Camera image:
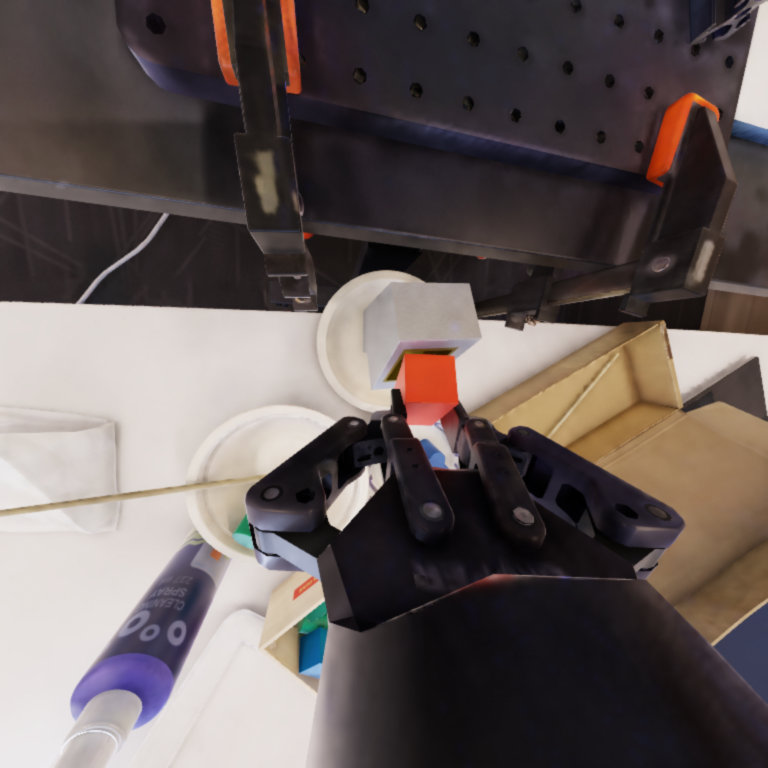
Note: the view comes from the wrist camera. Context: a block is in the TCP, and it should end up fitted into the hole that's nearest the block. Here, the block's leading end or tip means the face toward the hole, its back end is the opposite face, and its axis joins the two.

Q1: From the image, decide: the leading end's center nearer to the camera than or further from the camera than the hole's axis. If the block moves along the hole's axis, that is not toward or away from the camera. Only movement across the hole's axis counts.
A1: nearer

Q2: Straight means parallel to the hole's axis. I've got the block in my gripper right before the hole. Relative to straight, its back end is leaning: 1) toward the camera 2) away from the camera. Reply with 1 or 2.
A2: 1

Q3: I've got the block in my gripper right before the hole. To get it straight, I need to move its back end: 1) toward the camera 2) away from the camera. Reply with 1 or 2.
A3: 2

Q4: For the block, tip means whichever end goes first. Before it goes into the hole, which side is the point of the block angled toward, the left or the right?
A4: It's angled toward the right.

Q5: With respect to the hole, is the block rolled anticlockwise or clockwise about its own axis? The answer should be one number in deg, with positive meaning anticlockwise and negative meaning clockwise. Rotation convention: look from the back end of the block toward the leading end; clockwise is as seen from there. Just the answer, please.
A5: 7

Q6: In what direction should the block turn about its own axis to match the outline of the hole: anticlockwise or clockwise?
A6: clockwise

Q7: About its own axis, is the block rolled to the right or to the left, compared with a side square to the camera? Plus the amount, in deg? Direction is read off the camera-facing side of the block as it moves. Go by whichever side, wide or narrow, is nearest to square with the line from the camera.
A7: right, 12°

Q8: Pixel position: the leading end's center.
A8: (419, 374)

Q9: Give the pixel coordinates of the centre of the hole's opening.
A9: (414, 367)

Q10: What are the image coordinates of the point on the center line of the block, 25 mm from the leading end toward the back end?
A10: (421, 409)

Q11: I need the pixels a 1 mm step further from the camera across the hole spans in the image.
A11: 0.4

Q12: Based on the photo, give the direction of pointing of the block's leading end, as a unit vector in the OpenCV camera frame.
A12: [0.01, -0.94, 0.35]

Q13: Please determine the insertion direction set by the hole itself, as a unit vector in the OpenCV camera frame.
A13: [-0.12, -0.96, 0.25]

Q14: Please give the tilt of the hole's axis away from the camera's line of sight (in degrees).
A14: 73°

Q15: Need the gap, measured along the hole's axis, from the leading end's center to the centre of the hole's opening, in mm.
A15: 7.8 mm

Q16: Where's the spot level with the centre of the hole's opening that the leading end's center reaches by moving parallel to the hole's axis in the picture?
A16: (417, 363)

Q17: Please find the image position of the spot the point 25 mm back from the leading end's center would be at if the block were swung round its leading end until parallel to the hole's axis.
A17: (425, 410)

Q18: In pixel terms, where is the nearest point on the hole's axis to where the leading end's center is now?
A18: (416, 377)
